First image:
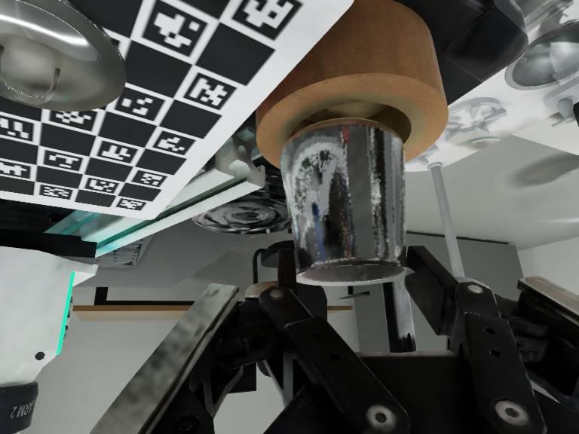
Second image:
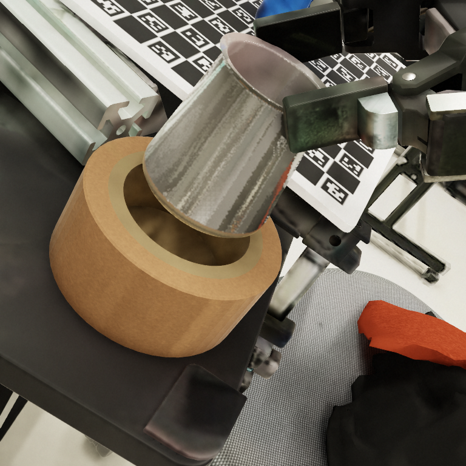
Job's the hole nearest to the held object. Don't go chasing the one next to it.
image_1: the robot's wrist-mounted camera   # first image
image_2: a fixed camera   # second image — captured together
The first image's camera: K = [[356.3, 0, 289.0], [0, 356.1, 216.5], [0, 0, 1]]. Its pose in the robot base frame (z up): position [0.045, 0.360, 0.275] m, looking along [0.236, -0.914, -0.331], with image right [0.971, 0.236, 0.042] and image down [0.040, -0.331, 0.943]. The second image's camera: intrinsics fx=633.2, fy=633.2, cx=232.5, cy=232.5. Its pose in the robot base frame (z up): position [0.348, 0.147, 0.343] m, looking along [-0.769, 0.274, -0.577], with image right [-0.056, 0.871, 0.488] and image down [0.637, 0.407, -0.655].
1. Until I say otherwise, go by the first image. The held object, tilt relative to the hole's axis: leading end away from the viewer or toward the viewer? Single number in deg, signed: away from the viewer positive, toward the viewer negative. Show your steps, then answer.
If it were straight, the held object would be seen about 60° from end-on
It's seen about 60° from end-on
Its back end leans 60 - 60 = 0°
=> 0

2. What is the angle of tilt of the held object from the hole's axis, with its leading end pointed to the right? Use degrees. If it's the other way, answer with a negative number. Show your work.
Leading end at (339, 148)
50 mm back along its center line: (346, 239)
If it were straight, that would be at (348, 239)
The difference has a component of 2.3 px to the left
At about 2.11 px/mm, that's 2.3 / 2.11 = 1.1 mm
Its back end leans asin(1.1 / 50) = 1° that way, so its leading end points to the right
=> +1

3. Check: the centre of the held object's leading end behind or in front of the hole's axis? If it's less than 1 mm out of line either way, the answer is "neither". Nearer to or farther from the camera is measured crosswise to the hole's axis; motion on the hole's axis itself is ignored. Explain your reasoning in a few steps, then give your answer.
The first image: leading end at (339, 148), hole at (349, 139)
The second image: leading end at (201, 193), hole at (189, 210)
Let g be the gap along the axis, d the offset away from the first image's camera, and s the offset to the right in the first image
s ≈ -5.3 mm
In the first image it looks 3.6 mm out along the axis: 0.86 g + 0.51 d + 0.01 s = 3.6
In the second image it looks 9.7 mm out along the axis: 0.81 g - 0.37 d - 0.45 s = 9.7
Solving: g = 6.9 mm, d = -4.6 mm
=> in front
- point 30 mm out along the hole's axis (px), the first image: (354, 190)
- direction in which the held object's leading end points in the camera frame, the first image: [-0.02, -0.94, 0.34]
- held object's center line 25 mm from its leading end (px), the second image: (227, 152)
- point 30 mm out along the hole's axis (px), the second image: (220, 163)
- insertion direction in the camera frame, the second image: [-0.49, 0.65, 0.58]
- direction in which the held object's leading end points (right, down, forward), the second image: [-0.49, 0.67, 0.56]
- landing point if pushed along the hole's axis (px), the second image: (194, 203)
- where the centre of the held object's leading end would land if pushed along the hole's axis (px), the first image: (338, 136)
